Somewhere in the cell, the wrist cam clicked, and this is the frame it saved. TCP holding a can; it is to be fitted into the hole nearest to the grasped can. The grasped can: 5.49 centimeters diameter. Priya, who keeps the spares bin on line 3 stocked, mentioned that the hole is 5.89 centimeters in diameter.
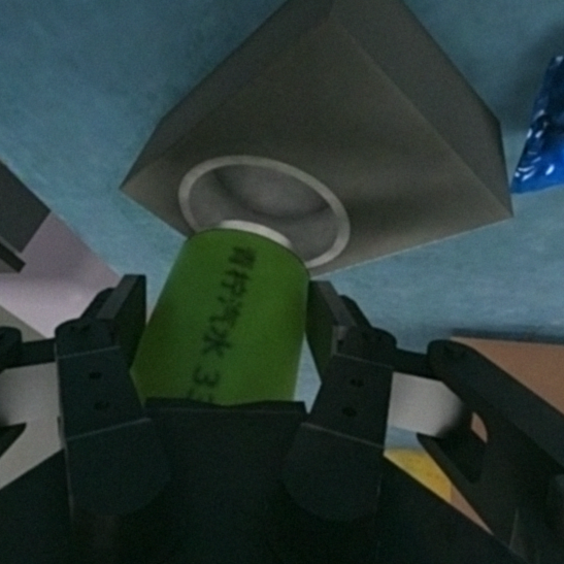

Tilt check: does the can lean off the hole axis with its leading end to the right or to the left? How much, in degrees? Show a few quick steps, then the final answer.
Leading end at (247, 260)
50 mm back along its center line: (213, 377)
If it were straight, that would be at (209, 380)
The difference has a component of 2.8 px to the right
At about 2.95 px/mm, that's 2.8 / 2.95 = 0.9 mm
Its rear end leans asin(0.9 / 50) = 1° that way, so its leading end points to the left
Answer: left, 1 deg

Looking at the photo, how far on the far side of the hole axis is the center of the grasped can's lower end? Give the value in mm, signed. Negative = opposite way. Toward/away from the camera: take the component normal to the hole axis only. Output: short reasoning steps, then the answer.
Leading end at (247, 260), hole at (260, 219)
Gap along the axis ≈ 6.5 mm
Pushed straight in, it lands at (251, 247)
Its miss has a component of 29.4 px further from the camera
Scale that way ≈ 1.4 px/mm
Offset = 29.4 / 1.4 = 21.0 mm
Answer: +21.0

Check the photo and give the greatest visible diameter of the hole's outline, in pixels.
154 px

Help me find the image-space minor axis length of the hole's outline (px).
92 px

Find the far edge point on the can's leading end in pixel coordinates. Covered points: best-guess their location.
(237, 290)

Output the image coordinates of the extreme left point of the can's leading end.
(190, 242)

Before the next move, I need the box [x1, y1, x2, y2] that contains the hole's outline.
[188, 164, 338, 263]

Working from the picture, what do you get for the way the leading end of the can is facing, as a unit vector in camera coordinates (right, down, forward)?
[0.24, -0.69, 0.68]
